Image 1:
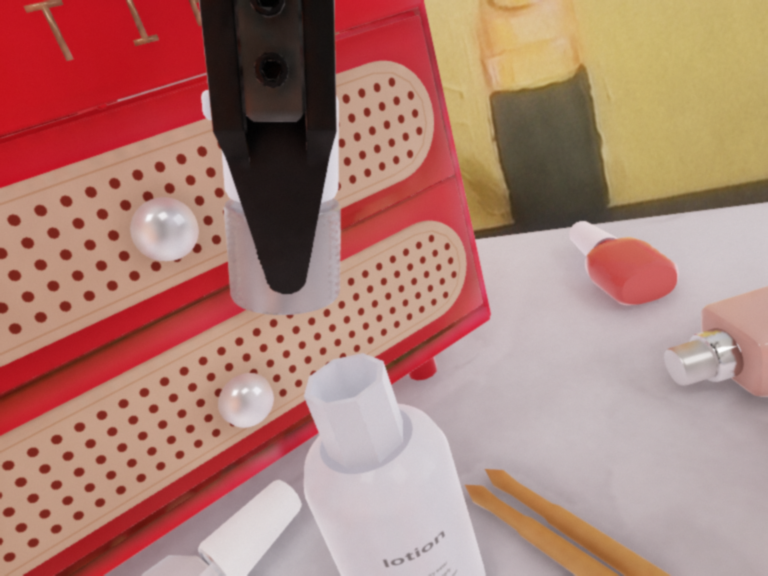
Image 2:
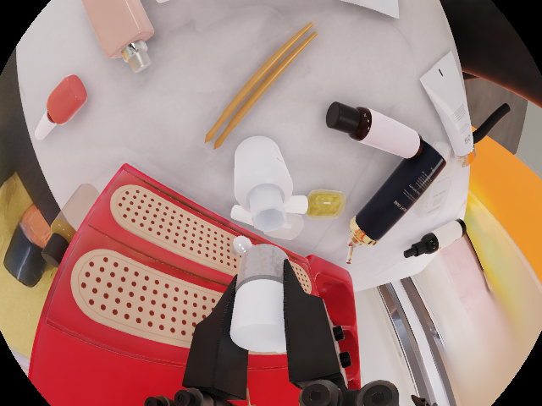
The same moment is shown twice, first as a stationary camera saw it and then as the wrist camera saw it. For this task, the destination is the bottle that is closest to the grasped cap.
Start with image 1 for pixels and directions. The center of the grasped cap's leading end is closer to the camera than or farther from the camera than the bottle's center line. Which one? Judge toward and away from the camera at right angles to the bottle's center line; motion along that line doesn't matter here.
Farther
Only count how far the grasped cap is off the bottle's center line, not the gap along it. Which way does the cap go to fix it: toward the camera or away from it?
Toward the camera, 9.2 mm.
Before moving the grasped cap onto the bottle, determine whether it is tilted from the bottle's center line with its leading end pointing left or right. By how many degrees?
Left, 18°
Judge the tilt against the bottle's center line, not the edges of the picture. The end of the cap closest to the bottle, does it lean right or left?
It leans left.
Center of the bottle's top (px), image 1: (344, 378)
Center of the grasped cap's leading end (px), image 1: (286, 294)
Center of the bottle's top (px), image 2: (269, 219)
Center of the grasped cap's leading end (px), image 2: (264, 262)
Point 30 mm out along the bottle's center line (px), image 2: (278, 265)
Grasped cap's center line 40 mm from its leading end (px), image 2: (263, 329)
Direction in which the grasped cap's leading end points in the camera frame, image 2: [-0.01, -0.41, 0.91]
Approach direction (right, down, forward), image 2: [-0.14, -0.64, 0.76]
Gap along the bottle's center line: 21.4 mm
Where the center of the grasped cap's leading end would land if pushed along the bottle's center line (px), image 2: (260, 232)
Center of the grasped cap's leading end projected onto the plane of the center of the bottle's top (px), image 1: (315, 368)
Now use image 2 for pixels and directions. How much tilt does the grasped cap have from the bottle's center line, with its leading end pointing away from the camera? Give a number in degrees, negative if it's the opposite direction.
17
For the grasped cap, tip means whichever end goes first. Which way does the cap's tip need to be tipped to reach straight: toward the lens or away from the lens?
Toward the lens, by 17°.
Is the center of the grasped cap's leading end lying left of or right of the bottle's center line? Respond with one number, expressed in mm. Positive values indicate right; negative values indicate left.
-6.3
